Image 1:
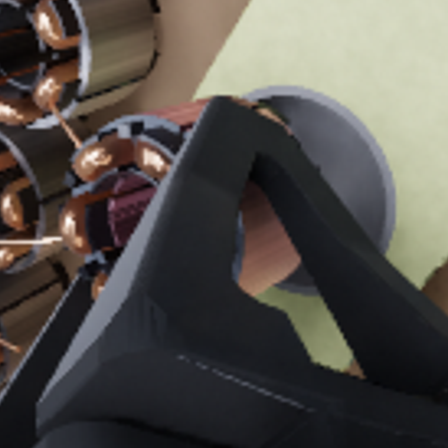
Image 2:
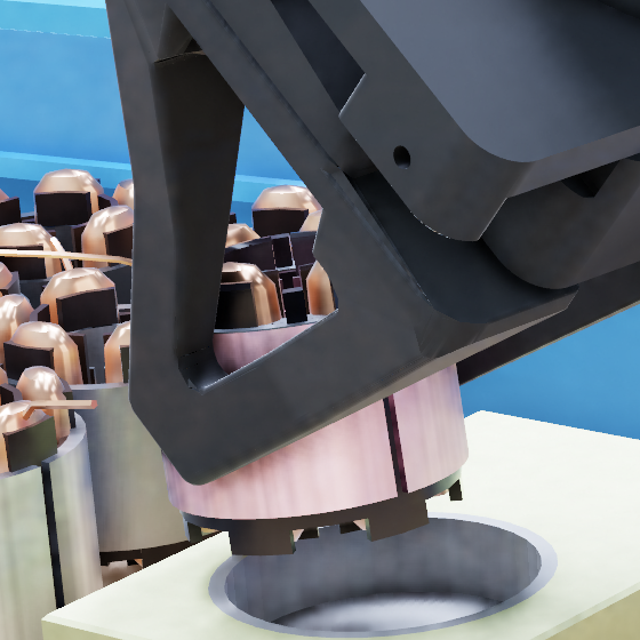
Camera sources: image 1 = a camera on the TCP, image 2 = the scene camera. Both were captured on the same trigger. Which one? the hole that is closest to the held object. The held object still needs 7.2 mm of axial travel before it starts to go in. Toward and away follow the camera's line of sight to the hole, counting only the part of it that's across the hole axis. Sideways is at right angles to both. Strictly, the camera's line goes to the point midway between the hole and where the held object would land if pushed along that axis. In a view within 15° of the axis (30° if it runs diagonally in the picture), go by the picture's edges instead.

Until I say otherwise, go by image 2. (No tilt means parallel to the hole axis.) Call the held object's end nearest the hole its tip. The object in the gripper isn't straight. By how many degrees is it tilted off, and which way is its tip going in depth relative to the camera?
5.0°, tip toward the camera
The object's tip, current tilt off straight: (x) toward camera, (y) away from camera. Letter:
x
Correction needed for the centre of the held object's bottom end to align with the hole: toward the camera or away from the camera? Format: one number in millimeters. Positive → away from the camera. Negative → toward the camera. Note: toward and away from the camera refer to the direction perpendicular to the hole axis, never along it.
-3
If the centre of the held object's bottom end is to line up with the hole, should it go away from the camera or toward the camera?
Toward
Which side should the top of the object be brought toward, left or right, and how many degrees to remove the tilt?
Right, 3.5°
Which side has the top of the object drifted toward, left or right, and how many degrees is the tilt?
Left, 3.5°
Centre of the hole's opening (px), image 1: x=293, y=193
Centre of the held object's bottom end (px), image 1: x=245, y=188
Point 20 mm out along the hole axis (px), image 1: x=243, y=228
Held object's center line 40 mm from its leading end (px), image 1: x=105, y=242
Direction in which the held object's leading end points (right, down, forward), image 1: [0.64, -0.15, 0.75]
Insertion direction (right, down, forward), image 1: [0.58, -0.24, 0.78]
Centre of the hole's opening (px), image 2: x=382, y=572
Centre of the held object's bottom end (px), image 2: x=324, y=513
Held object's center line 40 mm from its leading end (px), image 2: x=275, y=198
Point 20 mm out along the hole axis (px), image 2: x=369, y=419
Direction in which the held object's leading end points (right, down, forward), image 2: [0.15, 0.97, 0.20]
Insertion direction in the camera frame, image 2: [0.09, 0.95, 0.29]
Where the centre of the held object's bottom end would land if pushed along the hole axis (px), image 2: x=329, y=568
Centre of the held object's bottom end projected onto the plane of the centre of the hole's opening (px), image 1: x=263, y=177
